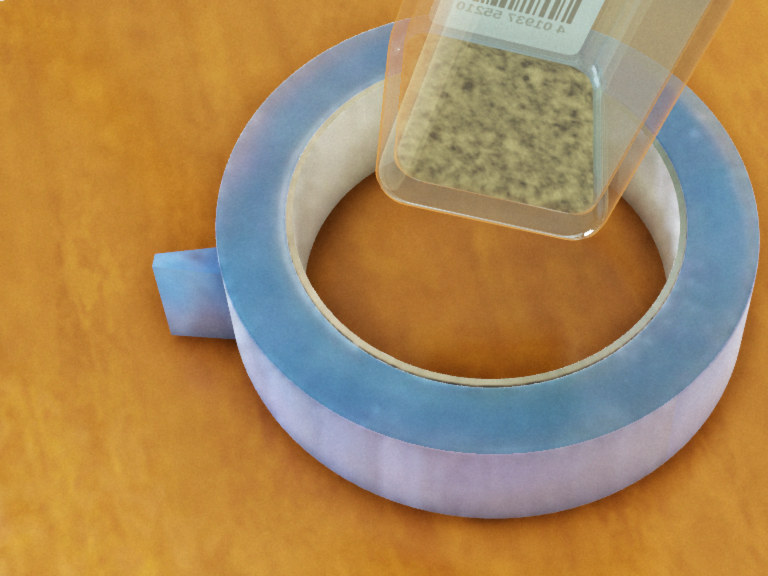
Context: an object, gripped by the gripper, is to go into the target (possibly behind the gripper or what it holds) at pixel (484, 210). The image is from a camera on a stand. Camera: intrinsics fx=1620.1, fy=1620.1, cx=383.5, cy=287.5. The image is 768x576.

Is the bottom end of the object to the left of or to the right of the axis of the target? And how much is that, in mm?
Right, 0.6 mm

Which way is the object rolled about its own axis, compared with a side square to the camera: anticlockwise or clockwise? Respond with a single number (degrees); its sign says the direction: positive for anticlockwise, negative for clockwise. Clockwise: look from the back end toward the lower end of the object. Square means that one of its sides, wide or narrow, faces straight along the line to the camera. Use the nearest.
+16.0

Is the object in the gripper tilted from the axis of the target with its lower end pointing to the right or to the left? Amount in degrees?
Left, 16.1 degrees

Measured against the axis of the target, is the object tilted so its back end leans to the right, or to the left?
Right

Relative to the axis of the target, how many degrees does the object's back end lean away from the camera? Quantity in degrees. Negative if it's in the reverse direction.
+3.6

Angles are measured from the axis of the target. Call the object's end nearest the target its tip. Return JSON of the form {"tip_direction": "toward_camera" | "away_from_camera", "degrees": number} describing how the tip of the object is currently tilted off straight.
{"tip_direction": "toward_camera", "degrees": 3.6}

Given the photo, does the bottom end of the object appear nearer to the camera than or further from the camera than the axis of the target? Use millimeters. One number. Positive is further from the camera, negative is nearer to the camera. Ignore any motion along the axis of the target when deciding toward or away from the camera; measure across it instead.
+0.4

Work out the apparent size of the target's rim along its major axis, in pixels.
386 px

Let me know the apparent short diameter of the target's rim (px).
313 px

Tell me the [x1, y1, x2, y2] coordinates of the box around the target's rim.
[293, 63, 679, 377]

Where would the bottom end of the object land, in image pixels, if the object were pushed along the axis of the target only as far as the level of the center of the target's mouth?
(487,208)
